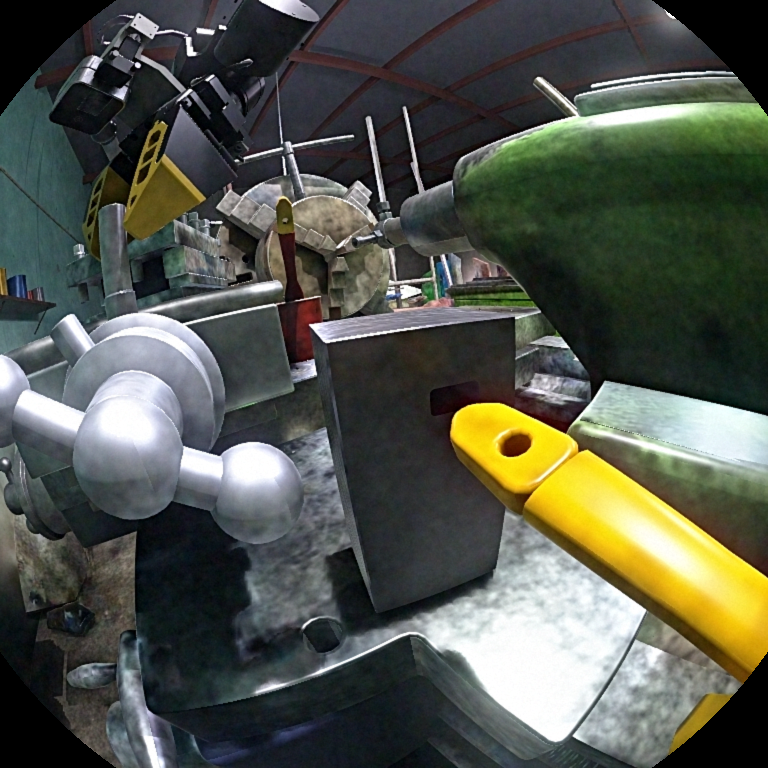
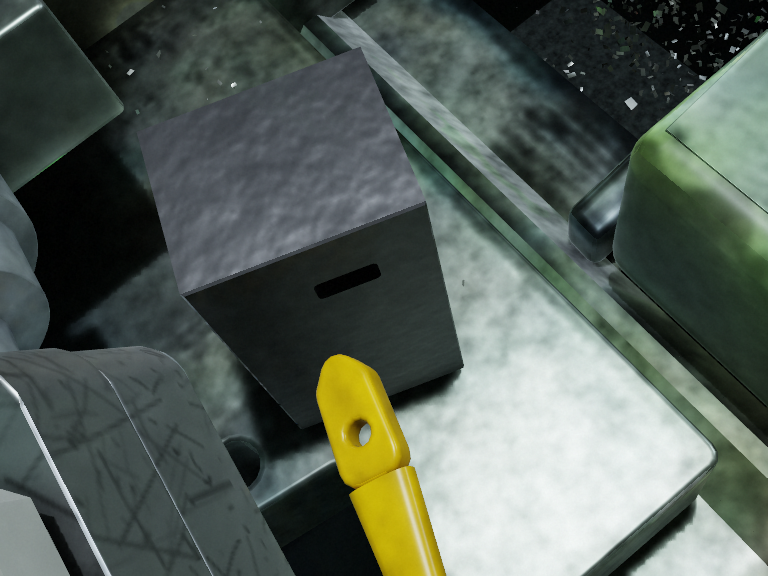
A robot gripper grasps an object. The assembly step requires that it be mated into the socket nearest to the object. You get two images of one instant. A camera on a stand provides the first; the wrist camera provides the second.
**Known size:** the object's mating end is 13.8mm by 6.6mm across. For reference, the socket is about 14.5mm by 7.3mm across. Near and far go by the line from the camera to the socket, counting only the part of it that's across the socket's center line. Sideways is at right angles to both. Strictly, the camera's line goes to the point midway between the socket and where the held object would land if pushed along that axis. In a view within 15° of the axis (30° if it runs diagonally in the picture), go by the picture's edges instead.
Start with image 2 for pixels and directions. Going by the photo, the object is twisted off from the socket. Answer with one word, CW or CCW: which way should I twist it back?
CW
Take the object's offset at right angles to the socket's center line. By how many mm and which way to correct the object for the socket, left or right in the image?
7.4 mm right
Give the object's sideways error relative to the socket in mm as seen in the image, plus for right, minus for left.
-7.4 mm
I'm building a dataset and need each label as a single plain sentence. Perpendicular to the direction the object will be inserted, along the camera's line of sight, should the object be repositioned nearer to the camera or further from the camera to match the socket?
It should be repositioned further from the camera.
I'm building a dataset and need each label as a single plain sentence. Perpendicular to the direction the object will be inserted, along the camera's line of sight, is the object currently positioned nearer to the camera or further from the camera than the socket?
It is positioned nearer to the camera.
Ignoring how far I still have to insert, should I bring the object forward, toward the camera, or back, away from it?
I should bring it back.
